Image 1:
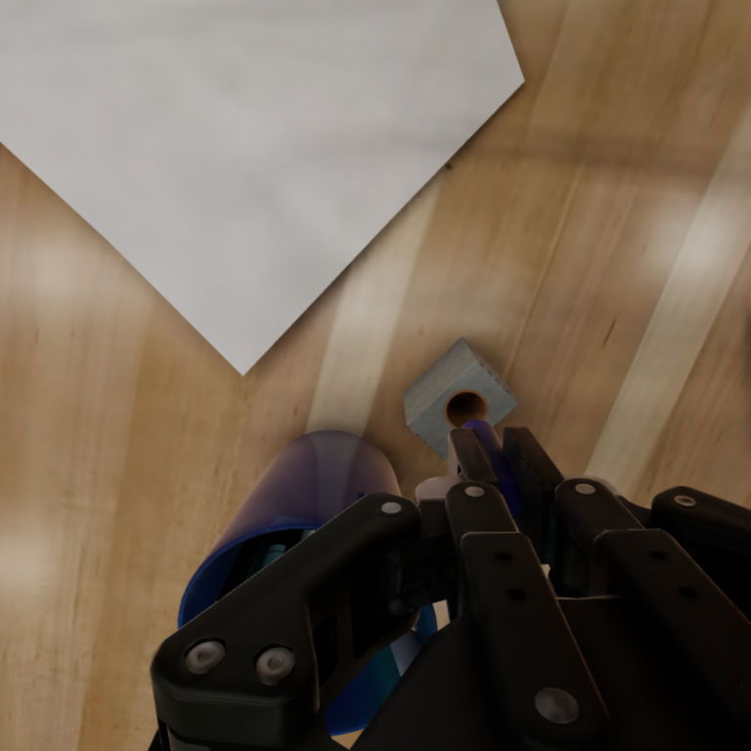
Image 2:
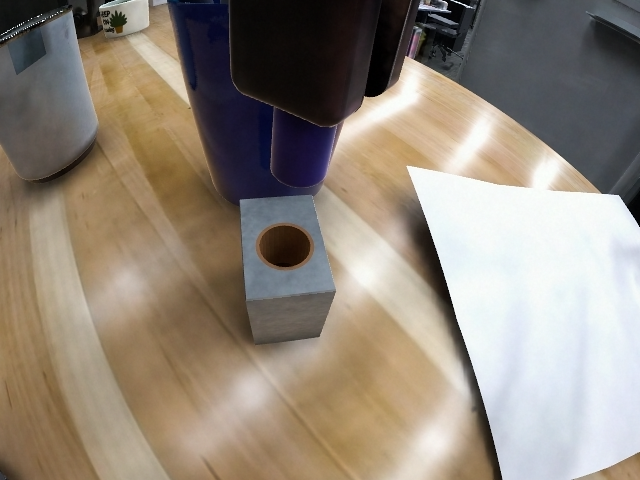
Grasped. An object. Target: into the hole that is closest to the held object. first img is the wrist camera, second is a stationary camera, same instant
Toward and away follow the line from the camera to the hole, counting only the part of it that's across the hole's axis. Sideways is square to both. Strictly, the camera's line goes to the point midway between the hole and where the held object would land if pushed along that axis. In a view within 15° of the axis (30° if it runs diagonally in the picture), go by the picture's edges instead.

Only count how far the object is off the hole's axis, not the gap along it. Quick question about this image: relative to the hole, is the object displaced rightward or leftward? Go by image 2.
It's displaced rightward.
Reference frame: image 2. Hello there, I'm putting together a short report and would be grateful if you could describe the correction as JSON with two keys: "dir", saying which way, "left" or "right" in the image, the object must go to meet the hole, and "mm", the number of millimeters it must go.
{"dir": "left", "mm": 2.0}
